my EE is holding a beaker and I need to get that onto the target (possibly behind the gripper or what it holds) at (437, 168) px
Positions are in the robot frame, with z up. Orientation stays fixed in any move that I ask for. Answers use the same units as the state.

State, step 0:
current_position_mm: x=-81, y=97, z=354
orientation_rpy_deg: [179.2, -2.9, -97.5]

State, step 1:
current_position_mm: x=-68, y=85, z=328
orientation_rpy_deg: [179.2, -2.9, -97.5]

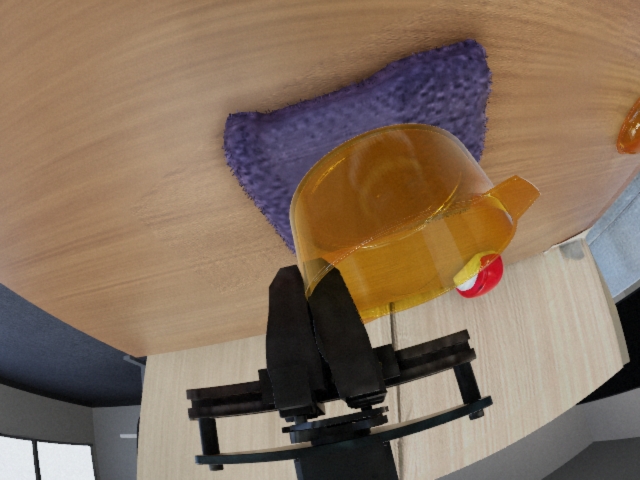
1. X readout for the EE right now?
-68 mm
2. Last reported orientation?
[179.2, -2.9, -97.5]
